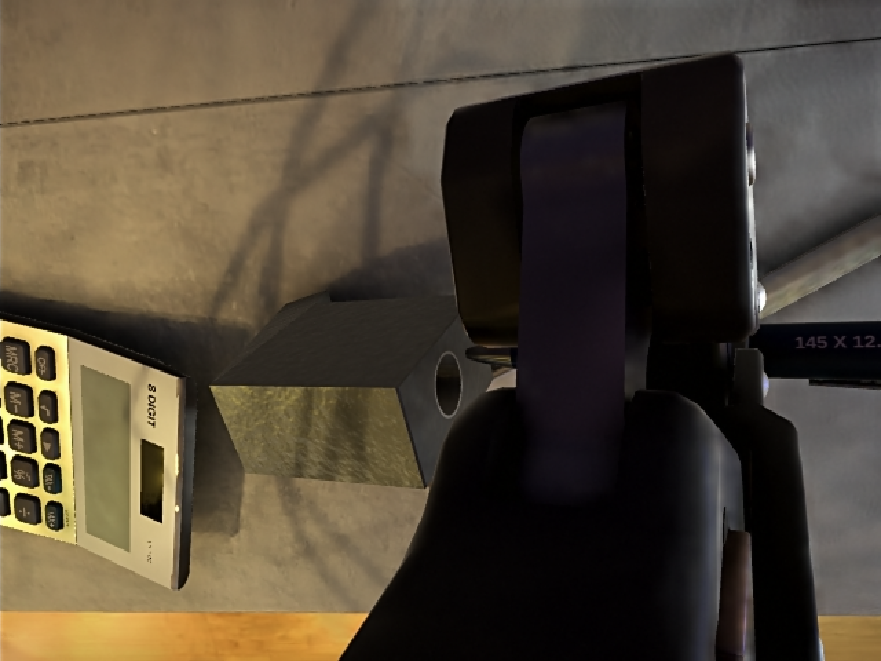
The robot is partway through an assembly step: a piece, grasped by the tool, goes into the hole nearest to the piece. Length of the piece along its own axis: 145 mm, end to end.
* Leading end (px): [467, 353]
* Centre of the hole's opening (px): [448, 384]
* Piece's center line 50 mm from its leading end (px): [659, 351]
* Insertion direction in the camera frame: [-0.90, 0.03, 0.44]
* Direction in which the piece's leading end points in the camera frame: [-0.89, 0.03, 0.45]
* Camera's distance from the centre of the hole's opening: 17.4 cm
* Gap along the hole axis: 5 mm
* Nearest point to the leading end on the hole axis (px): [464, 384]
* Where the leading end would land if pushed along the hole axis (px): [452, 353]
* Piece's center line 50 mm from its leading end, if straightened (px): [659, 351]
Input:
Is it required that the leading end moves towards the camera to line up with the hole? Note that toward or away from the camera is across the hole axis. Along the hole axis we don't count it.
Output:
Yes
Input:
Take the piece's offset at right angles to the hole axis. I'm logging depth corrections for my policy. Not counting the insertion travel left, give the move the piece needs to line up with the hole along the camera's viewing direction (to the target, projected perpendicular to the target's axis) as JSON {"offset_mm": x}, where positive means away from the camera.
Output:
{"offset_mm": -2}
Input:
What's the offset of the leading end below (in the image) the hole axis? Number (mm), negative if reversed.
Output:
-8
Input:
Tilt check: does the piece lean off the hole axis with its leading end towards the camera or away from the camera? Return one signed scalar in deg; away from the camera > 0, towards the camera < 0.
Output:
+1
